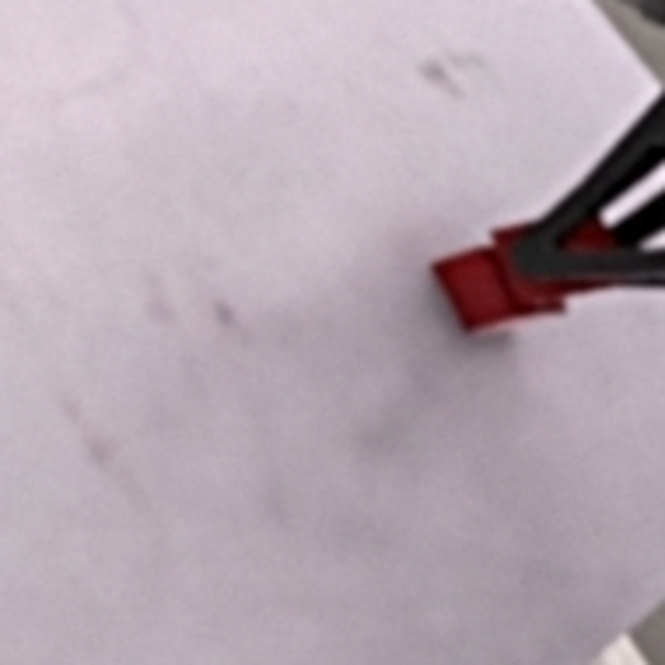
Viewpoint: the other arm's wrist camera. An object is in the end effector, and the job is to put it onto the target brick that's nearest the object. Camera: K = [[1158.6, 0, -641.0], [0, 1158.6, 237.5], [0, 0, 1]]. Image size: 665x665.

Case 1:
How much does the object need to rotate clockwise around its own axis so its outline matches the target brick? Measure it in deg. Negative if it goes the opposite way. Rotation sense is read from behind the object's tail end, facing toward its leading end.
3
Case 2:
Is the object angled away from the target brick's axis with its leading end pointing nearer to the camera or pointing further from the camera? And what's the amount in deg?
2 deg further
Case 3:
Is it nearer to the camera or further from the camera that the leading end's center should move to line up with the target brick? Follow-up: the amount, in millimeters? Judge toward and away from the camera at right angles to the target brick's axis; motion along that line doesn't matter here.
Can't tell exactly from this view: probably between 3 mm nearer and 8 mm further. I'd look again from closer, or from another side.
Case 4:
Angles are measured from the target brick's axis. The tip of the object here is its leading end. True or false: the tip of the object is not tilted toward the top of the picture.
False
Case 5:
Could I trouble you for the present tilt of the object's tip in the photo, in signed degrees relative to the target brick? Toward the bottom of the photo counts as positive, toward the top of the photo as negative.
-6°
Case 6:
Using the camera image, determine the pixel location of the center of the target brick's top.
[529, 277]
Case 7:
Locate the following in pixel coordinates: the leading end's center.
[528, 264]
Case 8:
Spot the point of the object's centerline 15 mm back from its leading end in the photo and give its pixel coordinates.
[575, 253]
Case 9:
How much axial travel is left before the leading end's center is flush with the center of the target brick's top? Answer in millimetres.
5 mm
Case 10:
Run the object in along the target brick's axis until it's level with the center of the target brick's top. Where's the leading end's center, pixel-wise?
[515, 268]
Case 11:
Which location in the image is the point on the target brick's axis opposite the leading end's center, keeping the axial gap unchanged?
[542, 273]
